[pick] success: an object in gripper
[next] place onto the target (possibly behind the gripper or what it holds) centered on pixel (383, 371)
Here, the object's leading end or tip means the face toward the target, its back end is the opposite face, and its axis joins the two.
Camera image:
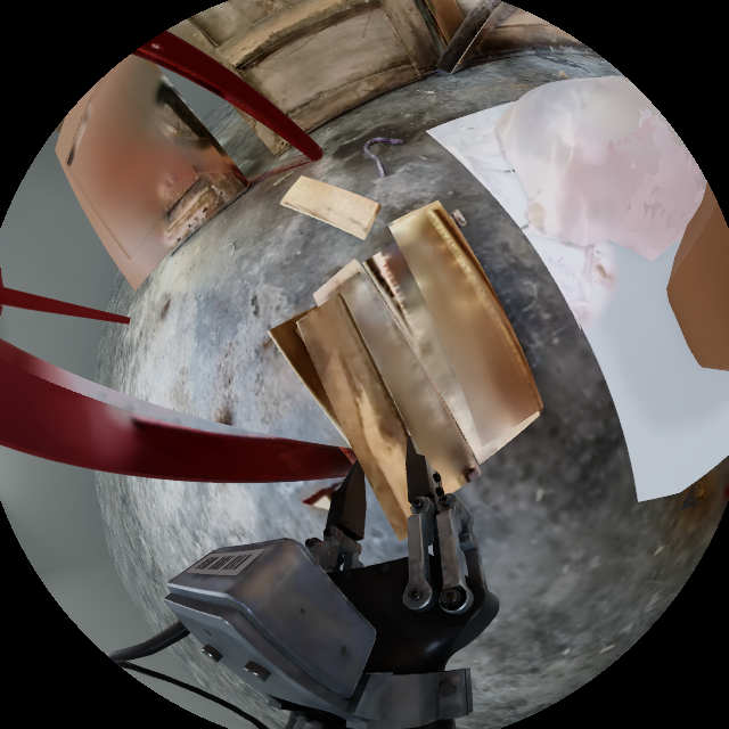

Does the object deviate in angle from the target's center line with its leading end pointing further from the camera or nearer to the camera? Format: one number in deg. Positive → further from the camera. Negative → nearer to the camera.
4
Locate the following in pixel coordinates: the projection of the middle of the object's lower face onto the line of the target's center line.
(378, 370)
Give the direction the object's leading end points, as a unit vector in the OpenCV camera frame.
[0.38, 0.12, 0.92]
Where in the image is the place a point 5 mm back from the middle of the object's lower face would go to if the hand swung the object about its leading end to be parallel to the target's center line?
(368, 413)
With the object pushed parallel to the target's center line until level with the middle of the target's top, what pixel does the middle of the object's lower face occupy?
(377, 413)
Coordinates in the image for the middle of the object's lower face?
(371, 413)
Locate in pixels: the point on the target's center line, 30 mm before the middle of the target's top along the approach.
(366, 366)
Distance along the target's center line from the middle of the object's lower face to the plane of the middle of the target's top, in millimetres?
10.1 mm
